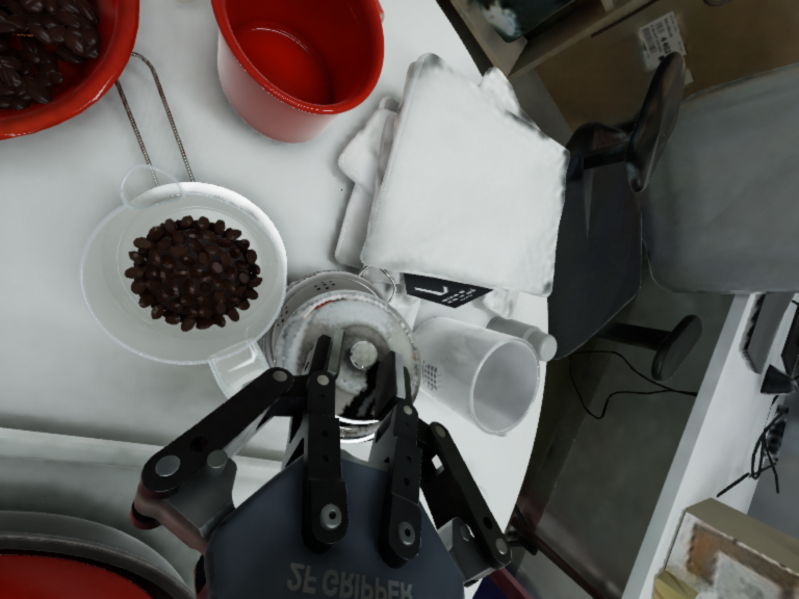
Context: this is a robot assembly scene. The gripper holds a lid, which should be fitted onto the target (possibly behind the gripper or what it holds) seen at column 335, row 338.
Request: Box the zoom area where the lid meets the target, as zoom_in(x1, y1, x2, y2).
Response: zoom_in(140, 240, 440, 540)
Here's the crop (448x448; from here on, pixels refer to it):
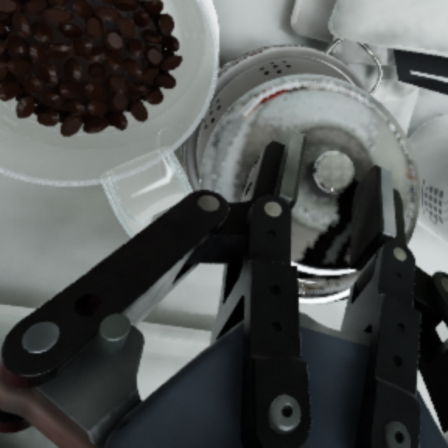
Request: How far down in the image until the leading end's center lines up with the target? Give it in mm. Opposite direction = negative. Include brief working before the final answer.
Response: Leading end at (320, 180), target at (292, 147)
Gap along the axis ≈ 40.7 mm
Pushed straight on, it lands at (289, 156)
Its miss has a component of 8.8 px down in the image
Scale that way ≈ 1.94 px/mm
Offset = 8.8 / 1.94 = 4.5 mm
Answer: -4.5
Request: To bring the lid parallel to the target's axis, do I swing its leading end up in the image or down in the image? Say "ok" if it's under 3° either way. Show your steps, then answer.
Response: Leading end at (320, 180)
10 mm back along its center line: (328, 175)
If it were straight, that would be at (330, 187)
The difference has a component of 11.0 px up in the image
At about 2.34 px/mm, that's 11.0 / 2.34 = 4.7 mm
Its rear end leans asin(4.7 / 10) = 28° that way, so its leading end points down in the image
Answer: up
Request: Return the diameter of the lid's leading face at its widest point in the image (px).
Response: 231 px
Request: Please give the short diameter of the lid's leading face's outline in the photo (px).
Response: 218 px
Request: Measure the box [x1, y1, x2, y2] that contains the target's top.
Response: [183, 46, 379, 244]
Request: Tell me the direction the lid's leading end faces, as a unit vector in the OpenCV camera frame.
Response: [-0.44, 0.35, 0.82]
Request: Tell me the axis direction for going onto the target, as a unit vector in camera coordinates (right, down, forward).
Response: [-0.50, -0.13, 0.86]
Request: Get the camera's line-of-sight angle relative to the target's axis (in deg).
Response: 24°
